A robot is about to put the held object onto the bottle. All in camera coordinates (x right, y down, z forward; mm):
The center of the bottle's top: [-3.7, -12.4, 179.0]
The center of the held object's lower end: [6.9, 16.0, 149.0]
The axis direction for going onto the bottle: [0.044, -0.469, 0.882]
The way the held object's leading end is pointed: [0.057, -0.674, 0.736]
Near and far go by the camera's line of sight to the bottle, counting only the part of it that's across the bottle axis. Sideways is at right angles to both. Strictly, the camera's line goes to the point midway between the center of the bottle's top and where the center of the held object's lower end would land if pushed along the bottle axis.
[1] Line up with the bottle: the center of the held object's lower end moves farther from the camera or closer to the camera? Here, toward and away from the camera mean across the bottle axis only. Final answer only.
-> closer

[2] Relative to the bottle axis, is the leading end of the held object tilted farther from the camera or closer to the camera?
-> closer

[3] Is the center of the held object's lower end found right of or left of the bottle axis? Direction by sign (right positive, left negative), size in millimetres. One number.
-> 13.0

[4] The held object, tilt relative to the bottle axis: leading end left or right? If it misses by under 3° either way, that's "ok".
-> ok
